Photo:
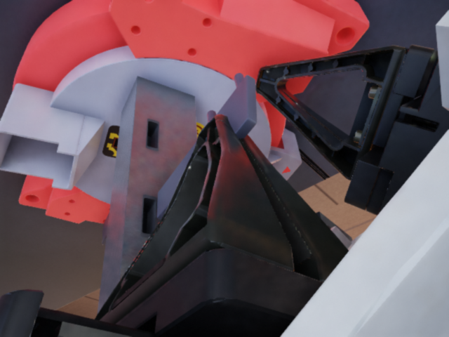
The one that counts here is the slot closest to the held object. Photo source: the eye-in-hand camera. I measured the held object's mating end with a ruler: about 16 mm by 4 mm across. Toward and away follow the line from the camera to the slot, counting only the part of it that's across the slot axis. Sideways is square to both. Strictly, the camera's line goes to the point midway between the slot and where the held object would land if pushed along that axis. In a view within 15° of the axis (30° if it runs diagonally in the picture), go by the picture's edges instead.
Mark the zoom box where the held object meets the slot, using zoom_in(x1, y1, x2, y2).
zoom_in(120, 150, 220, 250)
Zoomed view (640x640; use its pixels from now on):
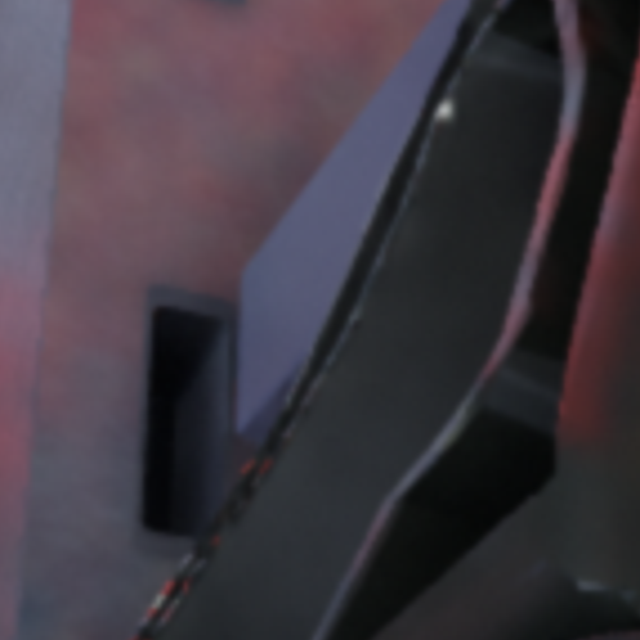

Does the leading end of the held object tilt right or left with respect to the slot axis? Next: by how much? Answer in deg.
Left, 3°

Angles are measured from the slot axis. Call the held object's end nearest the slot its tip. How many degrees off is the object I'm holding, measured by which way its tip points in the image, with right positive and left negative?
-3°

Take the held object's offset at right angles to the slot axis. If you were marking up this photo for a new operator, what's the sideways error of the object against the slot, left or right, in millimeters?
Right, 1.9 mm

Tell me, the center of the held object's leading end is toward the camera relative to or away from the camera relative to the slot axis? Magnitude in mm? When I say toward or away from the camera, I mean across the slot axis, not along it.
Away, 3.5 mm

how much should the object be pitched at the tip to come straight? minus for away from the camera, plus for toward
-10°

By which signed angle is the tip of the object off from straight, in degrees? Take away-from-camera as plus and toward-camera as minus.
-10°

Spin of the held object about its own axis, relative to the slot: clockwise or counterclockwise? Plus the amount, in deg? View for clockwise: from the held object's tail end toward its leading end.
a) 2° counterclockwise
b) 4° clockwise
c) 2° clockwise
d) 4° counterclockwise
b

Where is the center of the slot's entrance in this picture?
(186, 420)

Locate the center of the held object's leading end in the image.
(261, 364)

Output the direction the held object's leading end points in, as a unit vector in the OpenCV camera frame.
[-0.56, 0.65, 0.51]

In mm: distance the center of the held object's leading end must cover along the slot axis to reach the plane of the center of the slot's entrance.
4.8 mm

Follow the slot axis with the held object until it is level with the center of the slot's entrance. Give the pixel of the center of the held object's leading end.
(235, 401)

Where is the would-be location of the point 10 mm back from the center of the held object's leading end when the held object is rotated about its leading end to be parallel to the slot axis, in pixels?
(318, 282)
